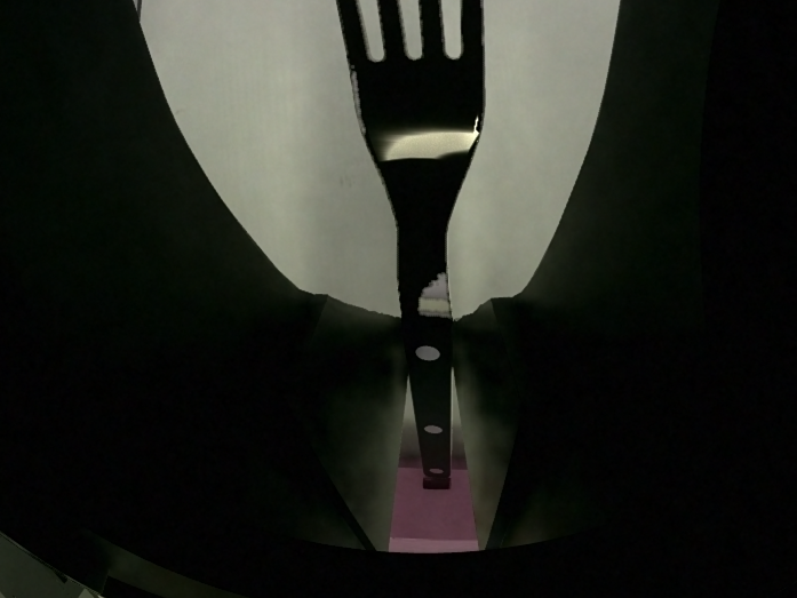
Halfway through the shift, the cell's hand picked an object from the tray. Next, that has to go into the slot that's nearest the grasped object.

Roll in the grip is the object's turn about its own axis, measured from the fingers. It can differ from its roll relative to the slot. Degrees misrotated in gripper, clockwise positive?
+8°
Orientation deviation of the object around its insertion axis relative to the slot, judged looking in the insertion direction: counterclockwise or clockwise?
clockwise
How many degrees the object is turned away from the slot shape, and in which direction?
6° clockwise
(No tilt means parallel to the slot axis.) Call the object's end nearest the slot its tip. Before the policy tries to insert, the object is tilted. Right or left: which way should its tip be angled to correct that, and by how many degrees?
Left, 3 degrees
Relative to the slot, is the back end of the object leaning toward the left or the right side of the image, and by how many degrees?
Toward the left side, 3 degrees
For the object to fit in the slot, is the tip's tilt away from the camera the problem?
Yes
